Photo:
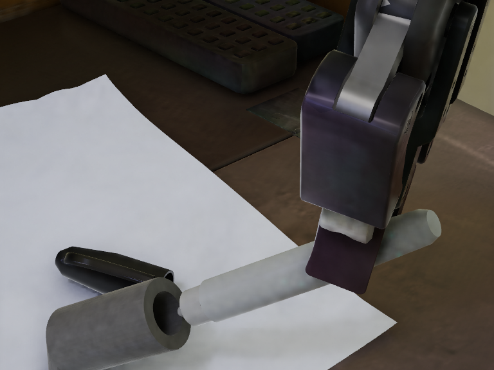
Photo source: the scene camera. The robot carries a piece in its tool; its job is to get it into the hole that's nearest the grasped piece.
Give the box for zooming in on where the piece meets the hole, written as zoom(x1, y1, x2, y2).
zoom(110, 160, 320, 370)
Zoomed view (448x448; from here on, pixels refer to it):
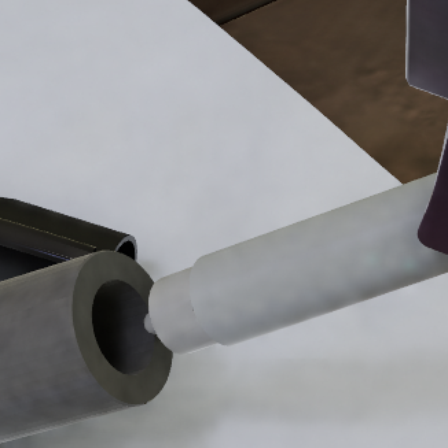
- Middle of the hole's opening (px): [123, 327]
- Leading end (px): [146, 325]
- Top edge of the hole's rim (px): [110, 279]
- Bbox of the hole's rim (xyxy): [91, 279, 154, 375]
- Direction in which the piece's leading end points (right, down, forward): [-0.78, 0.32, 0.53]
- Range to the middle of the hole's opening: 44.7 cm
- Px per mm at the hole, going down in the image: 5.9
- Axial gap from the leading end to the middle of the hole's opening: 2 mm
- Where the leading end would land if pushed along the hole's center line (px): [139, 327]
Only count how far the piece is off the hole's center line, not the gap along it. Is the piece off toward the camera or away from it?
away
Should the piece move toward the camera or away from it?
toward
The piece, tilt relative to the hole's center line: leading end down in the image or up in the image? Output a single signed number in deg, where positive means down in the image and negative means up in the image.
2
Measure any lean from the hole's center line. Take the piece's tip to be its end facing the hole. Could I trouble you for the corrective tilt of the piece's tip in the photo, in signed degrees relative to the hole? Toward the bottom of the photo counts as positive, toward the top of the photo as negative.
-2°
